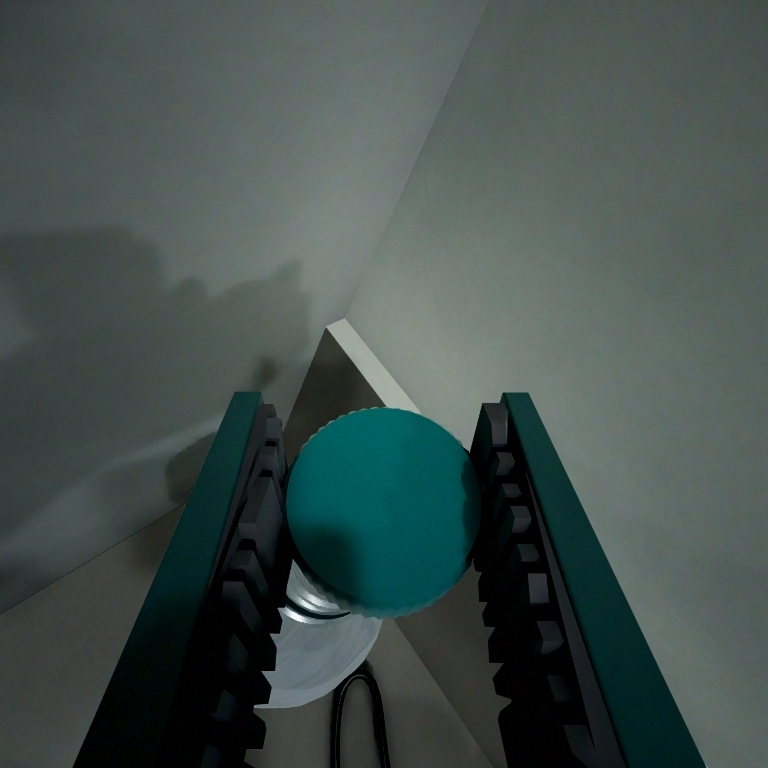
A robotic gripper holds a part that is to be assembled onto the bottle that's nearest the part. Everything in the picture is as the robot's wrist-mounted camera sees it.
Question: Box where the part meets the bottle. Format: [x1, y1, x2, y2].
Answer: [260, 390, 550, 680]
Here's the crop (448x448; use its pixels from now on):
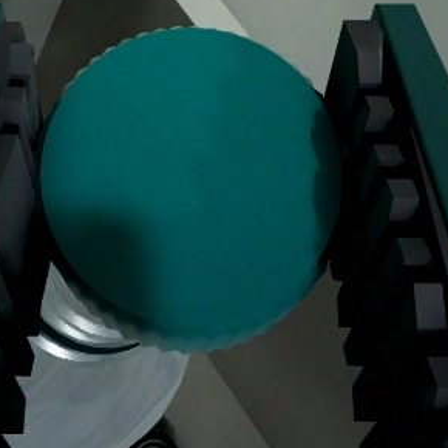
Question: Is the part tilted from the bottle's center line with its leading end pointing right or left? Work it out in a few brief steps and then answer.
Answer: Leading end at (189, 193)
10 mm back along its center line: (191, 164)
If it were straight, that would be at (224, 170)
The difference has a component of 30.7 px left
At about 9.31 px/mm, that's 30.7 / 9.31 = 3.3 mm
Its rear end leans asin(3.3 / 10) = 19° that way, so its leading end points right
Final answer: Right
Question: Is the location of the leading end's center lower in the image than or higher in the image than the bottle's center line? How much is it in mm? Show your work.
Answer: Leading end at (189, 193), bottle at (126, 232)
Gap along the axis ≈ 25.0 mm
Pushed straight on, it lands at (129, 232)
Its miss has a component of 0.4 px down in the image
Scale that way ≈ 7.31 px/mm
Offset = 0.4 / 7.31 = 0.1 mm
Final answer: Lower, 0.1 mm
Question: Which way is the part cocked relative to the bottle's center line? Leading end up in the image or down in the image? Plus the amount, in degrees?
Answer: Down, 2°
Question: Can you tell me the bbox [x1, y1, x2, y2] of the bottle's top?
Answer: [27, 138, 215, 343]
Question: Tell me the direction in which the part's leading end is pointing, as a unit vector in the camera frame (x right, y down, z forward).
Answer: [-0.02, 0.55, 0.84]
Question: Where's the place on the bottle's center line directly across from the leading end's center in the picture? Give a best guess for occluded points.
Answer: (186, 192)
